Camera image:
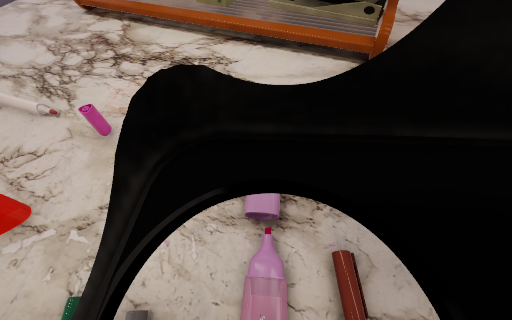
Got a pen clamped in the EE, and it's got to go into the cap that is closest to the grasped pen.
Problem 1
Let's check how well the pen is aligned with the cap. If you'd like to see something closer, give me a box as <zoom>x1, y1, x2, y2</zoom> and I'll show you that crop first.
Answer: <zoom>210, 190, 310, 290</zoom>
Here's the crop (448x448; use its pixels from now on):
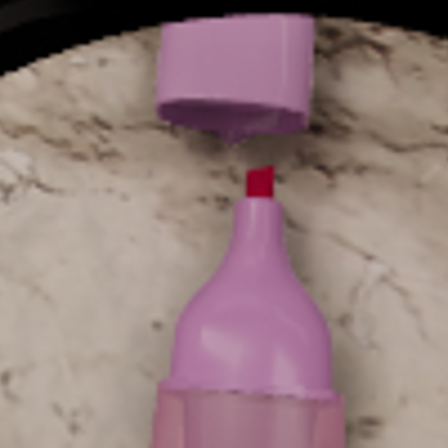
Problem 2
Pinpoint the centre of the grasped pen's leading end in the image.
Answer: (261, 164)
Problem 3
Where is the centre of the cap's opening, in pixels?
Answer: (231, 117)
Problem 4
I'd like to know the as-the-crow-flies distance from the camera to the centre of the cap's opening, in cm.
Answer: 16.0 cm
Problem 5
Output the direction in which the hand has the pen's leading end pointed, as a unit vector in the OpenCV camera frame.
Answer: [0.08, -0.83, 0.55]
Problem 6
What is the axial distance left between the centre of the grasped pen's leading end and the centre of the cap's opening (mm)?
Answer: 6.3 mm
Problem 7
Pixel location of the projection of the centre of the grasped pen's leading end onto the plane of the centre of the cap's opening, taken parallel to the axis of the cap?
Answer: (263, 123)
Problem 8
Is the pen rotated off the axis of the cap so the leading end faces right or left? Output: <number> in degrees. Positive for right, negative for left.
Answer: -0.9
